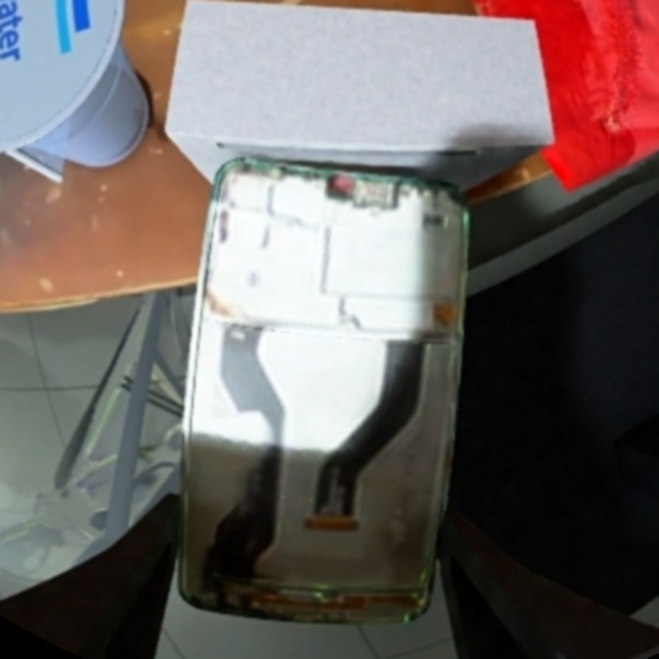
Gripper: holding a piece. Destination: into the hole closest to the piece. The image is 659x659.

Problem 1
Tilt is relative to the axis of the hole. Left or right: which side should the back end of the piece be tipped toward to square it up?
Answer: Right
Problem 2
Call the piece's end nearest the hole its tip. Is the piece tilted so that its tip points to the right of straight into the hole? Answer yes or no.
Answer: yes
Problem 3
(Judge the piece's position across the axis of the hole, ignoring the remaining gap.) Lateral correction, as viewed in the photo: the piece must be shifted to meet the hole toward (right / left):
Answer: Right
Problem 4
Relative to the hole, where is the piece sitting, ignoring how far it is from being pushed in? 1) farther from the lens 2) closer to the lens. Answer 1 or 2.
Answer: 1
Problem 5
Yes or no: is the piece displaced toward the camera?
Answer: No
